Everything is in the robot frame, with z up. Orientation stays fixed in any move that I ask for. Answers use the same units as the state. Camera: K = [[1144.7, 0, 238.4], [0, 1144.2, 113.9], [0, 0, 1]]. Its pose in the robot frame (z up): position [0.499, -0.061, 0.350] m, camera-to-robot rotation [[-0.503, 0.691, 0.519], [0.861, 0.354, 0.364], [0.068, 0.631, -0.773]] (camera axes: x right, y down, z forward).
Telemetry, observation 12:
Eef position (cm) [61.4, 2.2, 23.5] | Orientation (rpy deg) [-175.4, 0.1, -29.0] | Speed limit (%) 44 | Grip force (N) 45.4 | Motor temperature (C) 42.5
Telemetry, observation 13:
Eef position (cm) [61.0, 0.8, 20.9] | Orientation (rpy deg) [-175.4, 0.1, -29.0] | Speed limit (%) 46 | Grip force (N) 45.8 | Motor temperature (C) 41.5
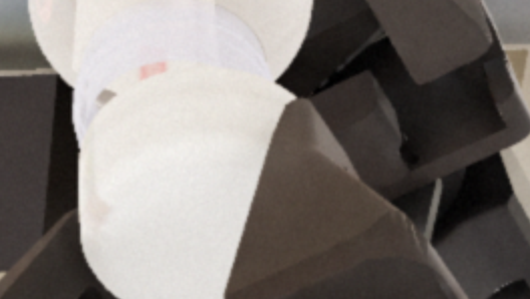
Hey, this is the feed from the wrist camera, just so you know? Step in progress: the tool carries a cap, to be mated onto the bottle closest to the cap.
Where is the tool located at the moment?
[61.0, 0.8, 20.9]
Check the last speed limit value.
46%
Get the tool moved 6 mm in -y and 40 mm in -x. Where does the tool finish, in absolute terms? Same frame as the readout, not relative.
[57.0, 0.2, 20.9]
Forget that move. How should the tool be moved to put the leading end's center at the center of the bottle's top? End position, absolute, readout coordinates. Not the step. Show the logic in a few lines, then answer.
Now at [61.0, 0.8, 20.9]
Move by [0.2, -0.4, -0.7]
x: 61.0 + 0.2 = 61.2
y: 0.8 - 0.4 = 0.4
z: 20.9 - 0.7 = 20.2
Answer: [61.2, 0.4, 20.2]
